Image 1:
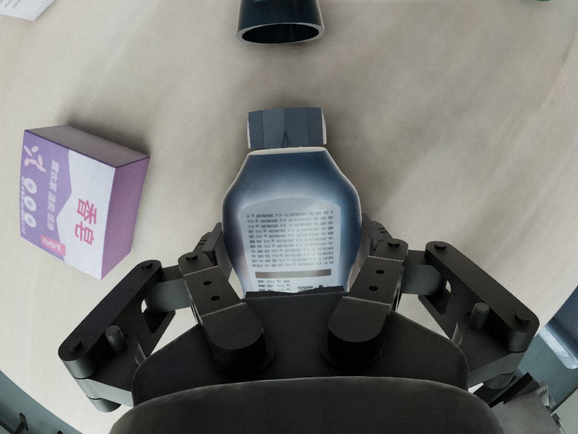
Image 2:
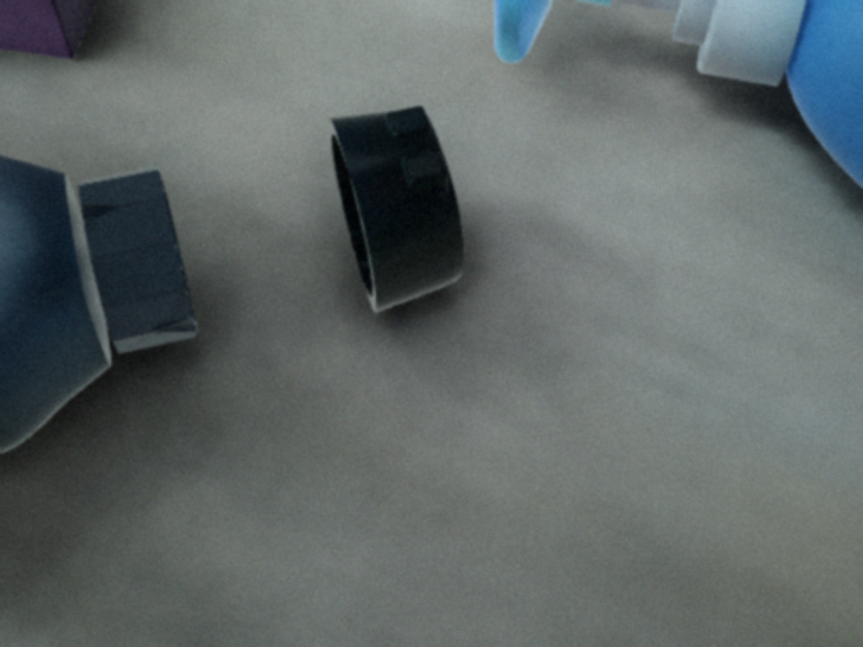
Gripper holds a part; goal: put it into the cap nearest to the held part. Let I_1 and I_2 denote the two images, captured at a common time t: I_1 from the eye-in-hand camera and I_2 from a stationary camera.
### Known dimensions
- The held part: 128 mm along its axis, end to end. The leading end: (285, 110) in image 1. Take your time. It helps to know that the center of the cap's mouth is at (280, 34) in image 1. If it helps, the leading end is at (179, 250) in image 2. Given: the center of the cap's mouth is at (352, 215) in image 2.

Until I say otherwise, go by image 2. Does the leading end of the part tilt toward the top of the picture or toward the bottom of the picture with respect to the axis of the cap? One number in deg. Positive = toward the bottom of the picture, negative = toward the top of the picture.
1.8
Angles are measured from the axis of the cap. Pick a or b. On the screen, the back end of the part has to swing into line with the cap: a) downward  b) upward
a
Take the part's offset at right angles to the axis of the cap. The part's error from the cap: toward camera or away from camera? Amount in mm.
Toward camera, 2 mm.
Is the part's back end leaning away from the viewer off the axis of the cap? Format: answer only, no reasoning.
no
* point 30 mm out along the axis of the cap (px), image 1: (284, 97)
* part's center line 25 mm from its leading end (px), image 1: (288, 164)
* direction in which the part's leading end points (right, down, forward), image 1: [-0.06, -0.95, -0.30]
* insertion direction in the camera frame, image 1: [-0.06, -0.93, -0.35]
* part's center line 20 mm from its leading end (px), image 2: (79, 270)
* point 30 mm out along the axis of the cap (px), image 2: (209, 249)
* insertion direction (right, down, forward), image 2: [0.96, -0.24, 0.13]
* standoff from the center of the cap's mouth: 3.6 cm
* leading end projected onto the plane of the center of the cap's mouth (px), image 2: (351, 210)
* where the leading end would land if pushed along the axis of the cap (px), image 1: (280, 33)
